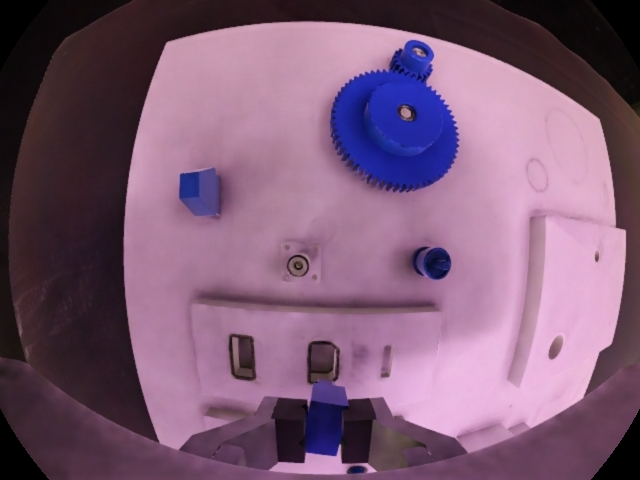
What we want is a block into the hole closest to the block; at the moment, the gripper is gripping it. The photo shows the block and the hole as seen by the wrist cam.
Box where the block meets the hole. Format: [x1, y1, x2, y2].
[220, 290, 410, 480]
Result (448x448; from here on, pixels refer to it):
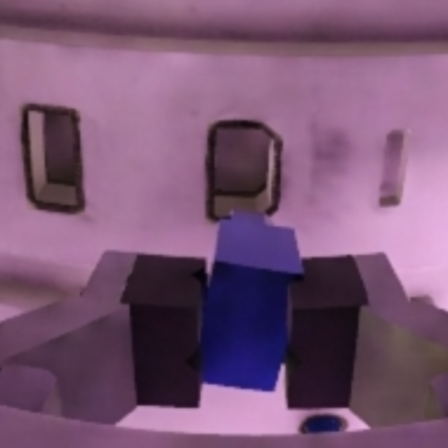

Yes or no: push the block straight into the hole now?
No. Swing the block's tail end 10° away from the viewer, pivoting on its leading end. Roll it 7° anticlockwise, as seen from its tail end. Shift the block 9 mm toward the viewer. Then push it straight in.
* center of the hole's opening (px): [243, 175]
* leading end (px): [245, 251]
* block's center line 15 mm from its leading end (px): [245, 292]
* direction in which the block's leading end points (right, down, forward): [0.02, 0.18, 0.98]
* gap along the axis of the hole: 13 mm
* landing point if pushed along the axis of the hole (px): [244, 213]
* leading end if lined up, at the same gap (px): [245, 211]
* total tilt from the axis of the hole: 10°
